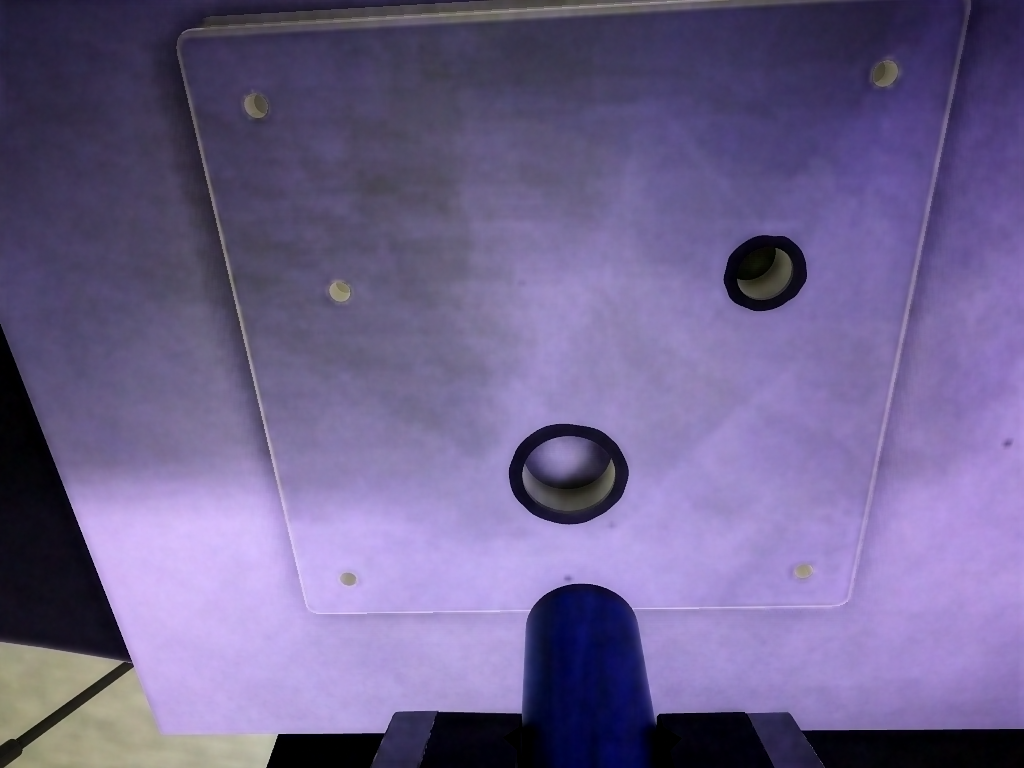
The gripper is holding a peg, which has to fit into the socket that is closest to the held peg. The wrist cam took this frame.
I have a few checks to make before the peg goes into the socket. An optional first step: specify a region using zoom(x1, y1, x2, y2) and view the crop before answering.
zoom(340, 258, 850, 768)
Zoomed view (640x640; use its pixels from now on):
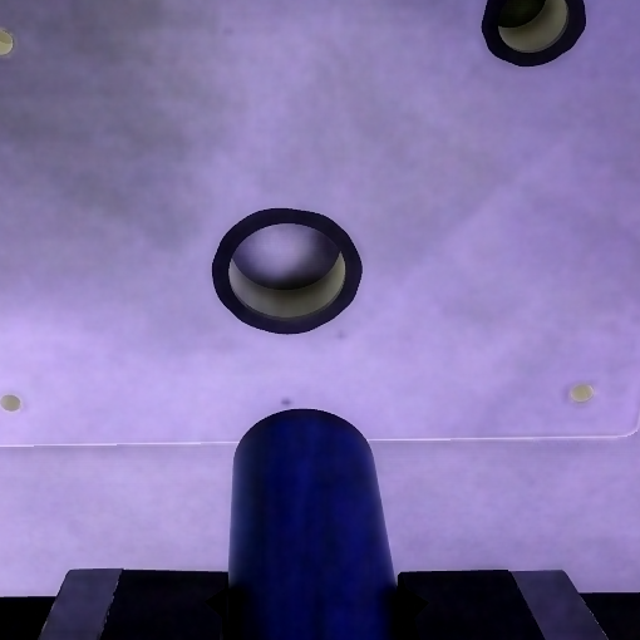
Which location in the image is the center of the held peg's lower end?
(303, 465)
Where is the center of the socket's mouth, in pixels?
(287, 273)
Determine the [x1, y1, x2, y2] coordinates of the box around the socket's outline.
[228, 223, 345, 320]
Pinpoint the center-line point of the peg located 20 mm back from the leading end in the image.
(311, 602)
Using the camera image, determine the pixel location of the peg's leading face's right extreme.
(374, 463)
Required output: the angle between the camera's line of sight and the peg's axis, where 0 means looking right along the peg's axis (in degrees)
38°
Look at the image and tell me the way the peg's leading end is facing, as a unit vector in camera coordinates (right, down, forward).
[0.05, -0.33, 0.94]
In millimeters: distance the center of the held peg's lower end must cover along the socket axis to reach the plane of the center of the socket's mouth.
34.9 mm
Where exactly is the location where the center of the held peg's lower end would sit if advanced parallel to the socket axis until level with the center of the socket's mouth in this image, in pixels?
(291, 290)
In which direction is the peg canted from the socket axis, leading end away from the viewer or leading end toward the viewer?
Away
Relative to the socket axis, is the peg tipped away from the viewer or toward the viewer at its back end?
Toward
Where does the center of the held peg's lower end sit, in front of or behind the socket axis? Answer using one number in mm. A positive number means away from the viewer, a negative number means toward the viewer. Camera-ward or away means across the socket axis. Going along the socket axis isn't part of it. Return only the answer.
3.0
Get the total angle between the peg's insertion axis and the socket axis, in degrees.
7°
